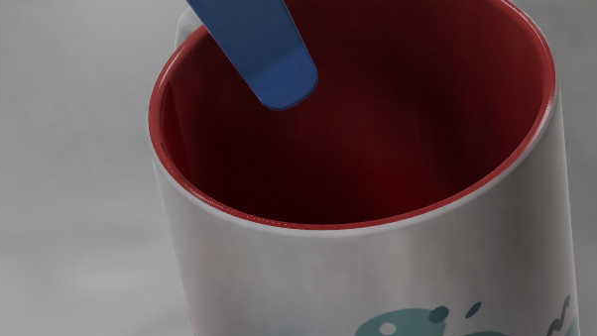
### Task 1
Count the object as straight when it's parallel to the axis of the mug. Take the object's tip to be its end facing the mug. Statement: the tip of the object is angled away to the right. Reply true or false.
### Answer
true

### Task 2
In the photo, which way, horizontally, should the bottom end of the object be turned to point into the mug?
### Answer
Left

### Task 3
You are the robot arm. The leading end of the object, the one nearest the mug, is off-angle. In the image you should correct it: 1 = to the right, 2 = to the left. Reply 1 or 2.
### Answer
2

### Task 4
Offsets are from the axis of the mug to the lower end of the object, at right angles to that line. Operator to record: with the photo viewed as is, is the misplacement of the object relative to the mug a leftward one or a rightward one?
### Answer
Leftward
